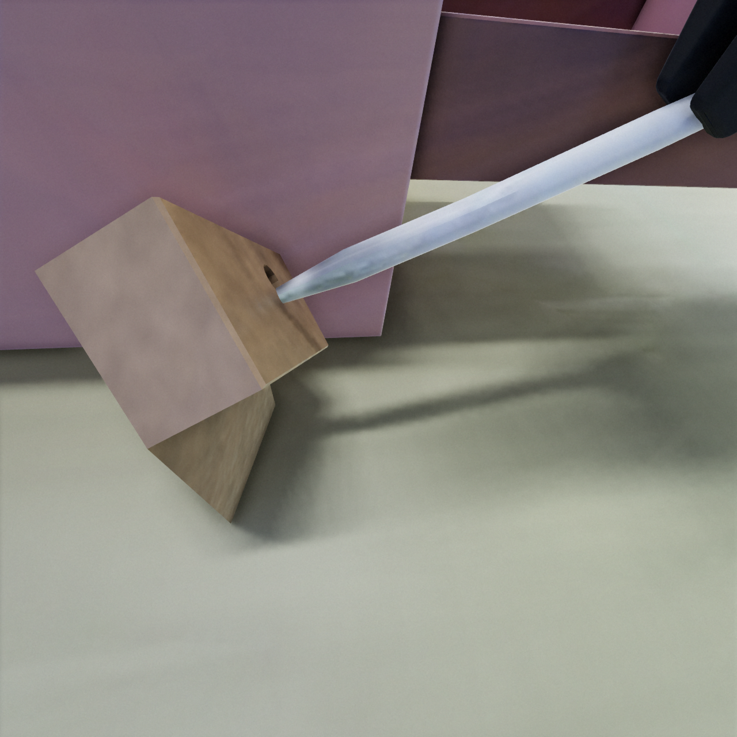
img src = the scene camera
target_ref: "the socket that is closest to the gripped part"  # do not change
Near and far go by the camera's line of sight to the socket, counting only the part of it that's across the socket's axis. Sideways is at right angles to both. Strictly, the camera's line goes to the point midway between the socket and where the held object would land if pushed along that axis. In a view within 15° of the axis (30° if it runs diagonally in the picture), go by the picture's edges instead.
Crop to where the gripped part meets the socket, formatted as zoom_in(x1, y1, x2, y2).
zoom_in(210, 170, 420, 380)
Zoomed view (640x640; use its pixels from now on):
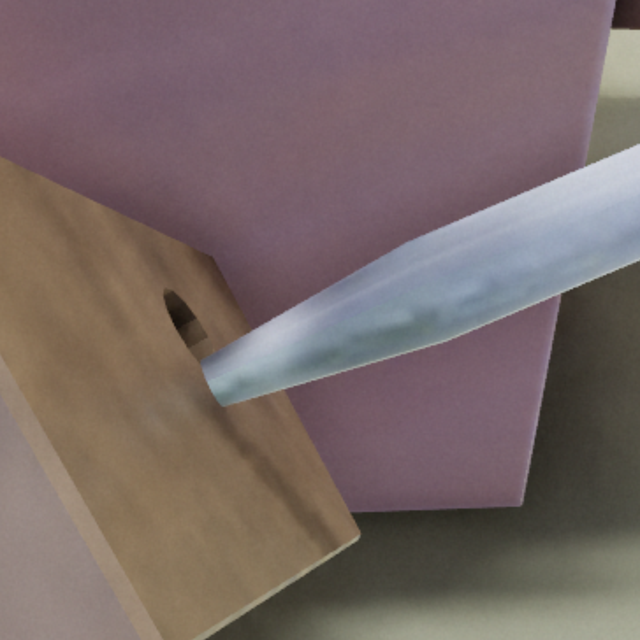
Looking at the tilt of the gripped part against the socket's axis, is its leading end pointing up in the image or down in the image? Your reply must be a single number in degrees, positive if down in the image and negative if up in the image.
-5
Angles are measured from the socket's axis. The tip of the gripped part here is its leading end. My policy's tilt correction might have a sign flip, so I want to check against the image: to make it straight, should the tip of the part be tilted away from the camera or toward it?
The tip should be tilted away from the camera.
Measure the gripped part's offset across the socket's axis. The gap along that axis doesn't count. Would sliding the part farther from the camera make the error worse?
No
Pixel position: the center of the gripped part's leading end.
(212, 384)
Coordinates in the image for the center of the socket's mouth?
(193, 333)
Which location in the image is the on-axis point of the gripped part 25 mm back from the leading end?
(569, 226)
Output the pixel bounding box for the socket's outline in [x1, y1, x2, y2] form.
[163, 288, 221, 377]
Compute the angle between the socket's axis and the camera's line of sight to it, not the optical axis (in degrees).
76°
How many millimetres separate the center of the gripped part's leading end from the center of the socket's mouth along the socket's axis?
1.1 mm
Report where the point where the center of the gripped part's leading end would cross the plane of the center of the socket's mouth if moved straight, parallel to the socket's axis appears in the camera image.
(198, 391)
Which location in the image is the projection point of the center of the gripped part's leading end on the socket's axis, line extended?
(206, 326)
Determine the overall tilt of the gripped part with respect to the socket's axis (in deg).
7°
